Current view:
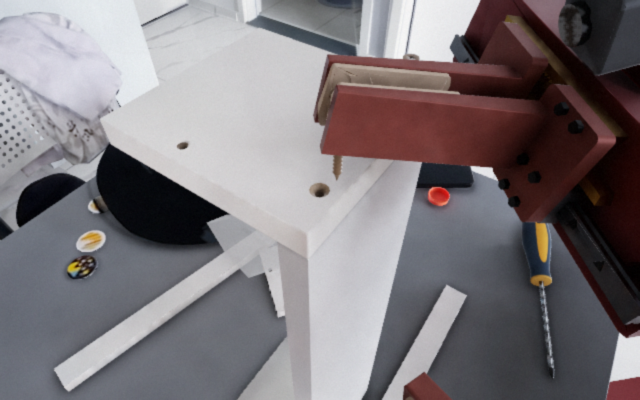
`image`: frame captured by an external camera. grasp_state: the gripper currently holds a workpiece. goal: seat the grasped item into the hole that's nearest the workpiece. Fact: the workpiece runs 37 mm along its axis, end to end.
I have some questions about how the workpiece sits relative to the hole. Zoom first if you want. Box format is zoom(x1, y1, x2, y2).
zoom(300, 130, 400, 230)
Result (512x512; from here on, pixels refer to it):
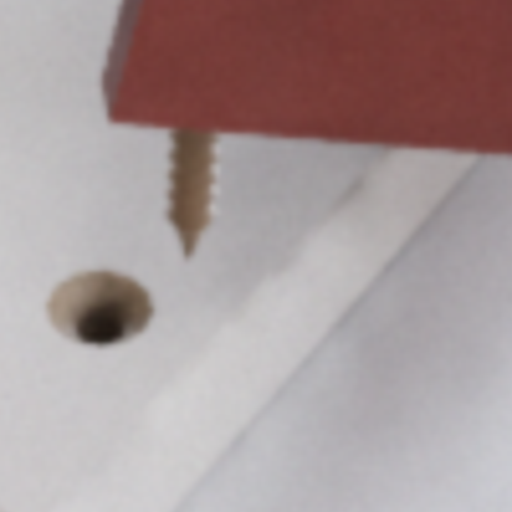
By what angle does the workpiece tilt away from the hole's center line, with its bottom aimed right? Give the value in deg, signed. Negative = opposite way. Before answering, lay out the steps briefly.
Bottom at [187, 261]
10 mm back along its center line: [193, 155]
If it were straight, that would be at [192, 156]
The difference has a component of 0.5 px right
At about 14.83 px/mm, that's 0.5 / 14.83 = 0.0 mm
Its tail end leans asin(0.0 / 10) = 0° that way
So: 0
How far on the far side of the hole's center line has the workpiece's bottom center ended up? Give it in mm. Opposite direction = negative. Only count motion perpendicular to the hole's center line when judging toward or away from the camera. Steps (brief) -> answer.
Bottom at [187, 261], hole at [99, 307]
Gap along the axis ≈ 4.5 mm
Pushed straight in, it lands at [185, 306]
Its miss has a component of 3.5 px away from the camera
Scale that way ≈ 9.89 px/mm
Offset = 3.5 / 9.89 = 0.4 mm
So: 0.4
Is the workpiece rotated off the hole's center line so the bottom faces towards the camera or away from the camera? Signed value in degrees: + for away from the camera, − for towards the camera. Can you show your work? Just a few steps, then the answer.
If it were straight, the workpiece would be seen about 46° from end-on
It's seen about 46° from end-on
Its tail end leans 46 - 46 = 0°
So: 0
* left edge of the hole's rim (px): [54, 306]
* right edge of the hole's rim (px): [145, 309]
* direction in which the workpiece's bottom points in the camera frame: [-0.01, 0.68, 0.73]
